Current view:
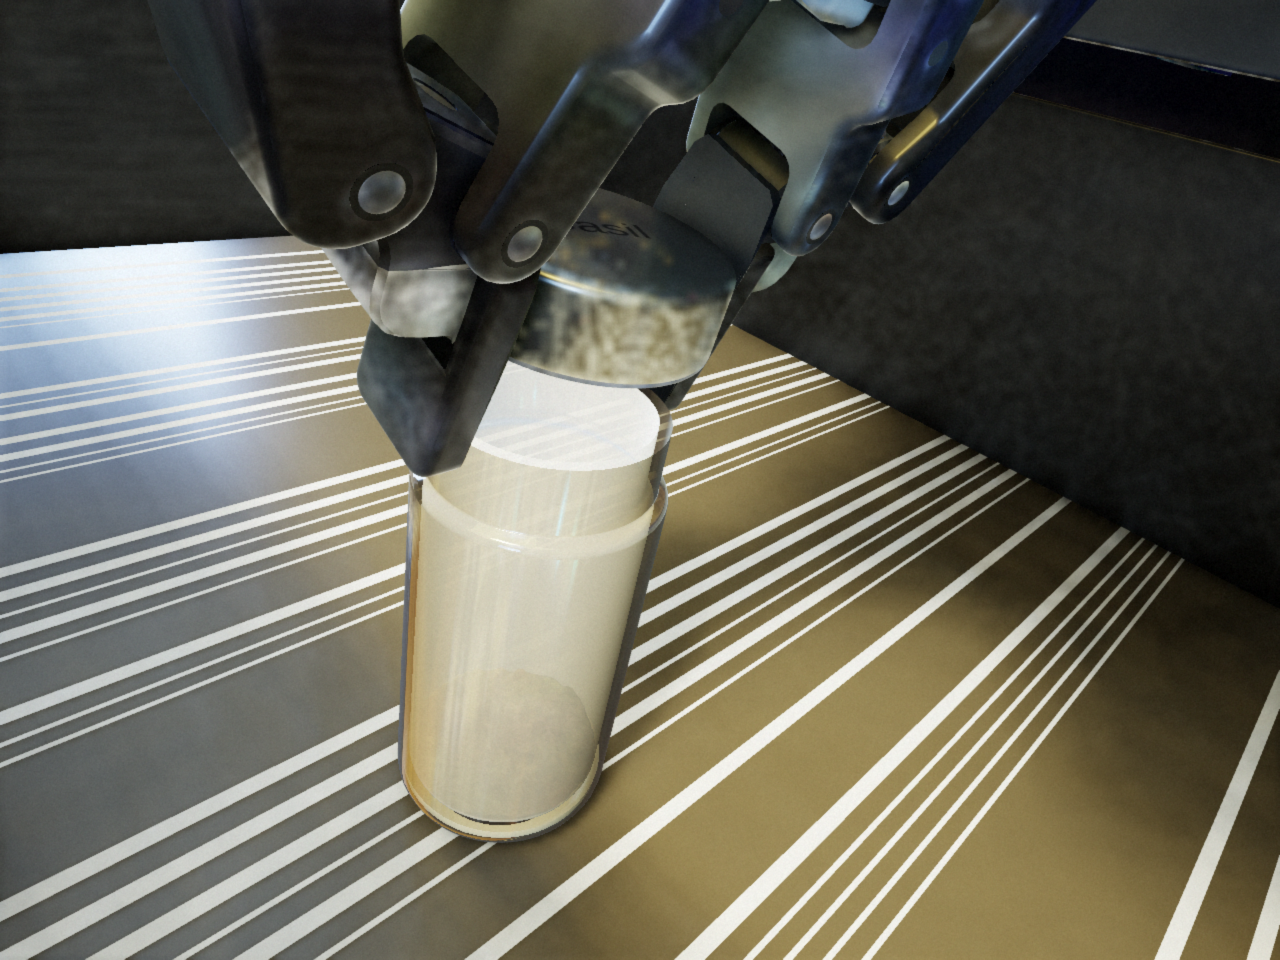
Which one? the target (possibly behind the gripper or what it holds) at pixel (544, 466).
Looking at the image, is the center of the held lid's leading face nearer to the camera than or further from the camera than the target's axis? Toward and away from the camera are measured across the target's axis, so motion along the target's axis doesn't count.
Further
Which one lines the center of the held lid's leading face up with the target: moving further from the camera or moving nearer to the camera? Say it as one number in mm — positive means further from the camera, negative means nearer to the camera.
-2.2
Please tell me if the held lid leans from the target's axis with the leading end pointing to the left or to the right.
Left
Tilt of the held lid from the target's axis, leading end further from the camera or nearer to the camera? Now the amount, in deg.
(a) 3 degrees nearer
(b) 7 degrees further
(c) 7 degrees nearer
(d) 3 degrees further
d
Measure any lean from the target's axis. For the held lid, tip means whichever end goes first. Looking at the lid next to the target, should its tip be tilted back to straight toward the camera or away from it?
Its tip should be tilted back toward the camera.
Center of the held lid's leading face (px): (572, 313)
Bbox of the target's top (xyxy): [414, 405, 667, 543]
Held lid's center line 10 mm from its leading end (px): (588, 252)
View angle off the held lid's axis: 66 degrees
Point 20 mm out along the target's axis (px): (559, 359)
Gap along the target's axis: 27.0 mm
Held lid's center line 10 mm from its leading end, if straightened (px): (582, 249)
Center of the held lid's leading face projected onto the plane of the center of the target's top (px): (550, 460)
